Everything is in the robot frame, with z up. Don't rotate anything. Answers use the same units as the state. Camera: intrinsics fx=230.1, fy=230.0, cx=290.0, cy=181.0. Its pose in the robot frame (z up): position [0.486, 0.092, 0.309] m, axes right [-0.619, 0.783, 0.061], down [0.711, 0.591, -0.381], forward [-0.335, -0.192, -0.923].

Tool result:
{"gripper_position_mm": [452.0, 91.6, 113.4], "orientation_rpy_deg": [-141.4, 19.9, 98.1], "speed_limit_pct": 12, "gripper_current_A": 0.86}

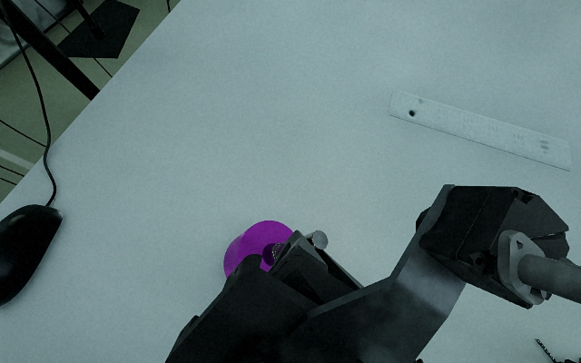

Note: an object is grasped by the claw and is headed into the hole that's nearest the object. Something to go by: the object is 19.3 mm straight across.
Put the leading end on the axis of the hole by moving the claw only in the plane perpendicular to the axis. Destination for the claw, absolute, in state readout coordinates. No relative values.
[449.8, 90.9, 112.8]
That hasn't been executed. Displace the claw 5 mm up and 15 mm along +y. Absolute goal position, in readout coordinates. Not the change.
[452.0, 106.6, 118.4]
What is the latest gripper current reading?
0.86 A
